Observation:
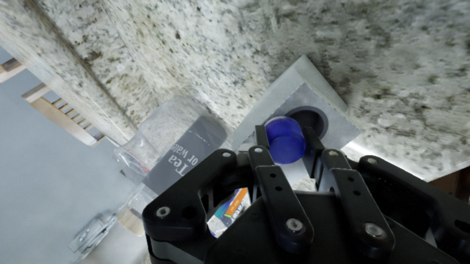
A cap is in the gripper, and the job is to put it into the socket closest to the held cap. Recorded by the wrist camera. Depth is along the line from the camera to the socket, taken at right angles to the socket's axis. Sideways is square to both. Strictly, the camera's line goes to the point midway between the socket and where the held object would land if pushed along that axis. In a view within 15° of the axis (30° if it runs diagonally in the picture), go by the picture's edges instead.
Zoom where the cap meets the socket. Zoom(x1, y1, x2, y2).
zoom(200, 90, 330, 220)
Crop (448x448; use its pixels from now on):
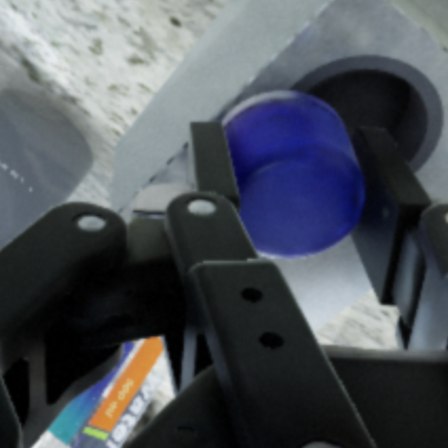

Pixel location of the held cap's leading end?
(278, 149)

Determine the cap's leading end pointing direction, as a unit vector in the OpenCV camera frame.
[0.05, -0.52, 0.85]

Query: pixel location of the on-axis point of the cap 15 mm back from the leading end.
(288, 186)

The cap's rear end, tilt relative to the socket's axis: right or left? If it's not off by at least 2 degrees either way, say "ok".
ok

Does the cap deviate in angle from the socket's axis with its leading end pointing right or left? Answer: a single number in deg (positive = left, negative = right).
-0.2

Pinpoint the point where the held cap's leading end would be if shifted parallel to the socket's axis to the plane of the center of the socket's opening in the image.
(277, 144)

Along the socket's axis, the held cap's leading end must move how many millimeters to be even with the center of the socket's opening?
1.8 mm

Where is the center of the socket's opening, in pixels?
(354, 132)

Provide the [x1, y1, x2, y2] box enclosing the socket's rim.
[283, 69, 427, 188]

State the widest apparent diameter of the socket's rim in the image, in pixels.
148 px

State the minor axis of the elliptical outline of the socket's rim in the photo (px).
116 px
